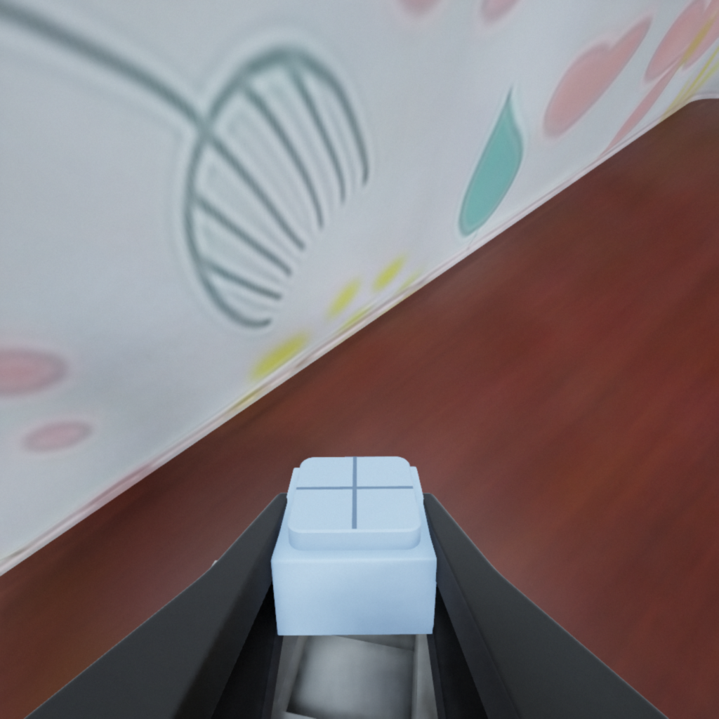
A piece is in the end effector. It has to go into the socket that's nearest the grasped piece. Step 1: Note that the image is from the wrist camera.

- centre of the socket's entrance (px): (355, 656)
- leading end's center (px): (355, 573)
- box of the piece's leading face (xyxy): [277, 526, 433, 636]
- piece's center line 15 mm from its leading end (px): (354, 521)
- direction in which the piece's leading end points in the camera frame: [0.01, 0.95, 0.32]
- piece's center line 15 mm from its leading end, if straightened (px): (360, 521)
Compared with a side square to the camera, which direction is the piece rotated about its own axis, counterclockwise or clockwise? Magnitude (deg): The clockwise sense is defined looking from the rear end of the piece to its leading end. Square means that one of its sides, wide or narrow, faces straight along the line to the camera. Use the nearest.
1° clockwise
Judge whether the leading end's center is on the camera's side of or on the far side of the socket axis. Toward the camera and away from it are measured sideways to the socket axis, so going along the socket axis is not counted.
camera's side
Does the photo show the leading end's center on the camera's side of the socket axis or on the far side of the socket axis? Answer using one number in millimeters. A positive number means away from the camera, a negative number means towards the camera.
-2
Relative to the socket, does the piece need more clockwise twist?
Yes.
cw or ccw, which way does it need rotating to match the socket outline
cw
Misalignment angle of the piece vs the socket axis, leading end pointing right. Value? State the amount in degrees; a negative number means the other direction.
+4
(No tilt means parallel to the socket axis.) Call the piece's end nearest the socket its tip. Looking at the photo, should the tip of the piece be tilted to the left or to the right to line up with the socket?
To the left.
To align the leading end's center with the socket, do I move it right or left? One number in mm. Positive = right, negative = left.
+2
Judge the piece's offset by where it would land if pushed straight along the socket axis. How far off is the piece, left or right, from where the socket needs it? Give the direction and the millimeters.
2 mm left
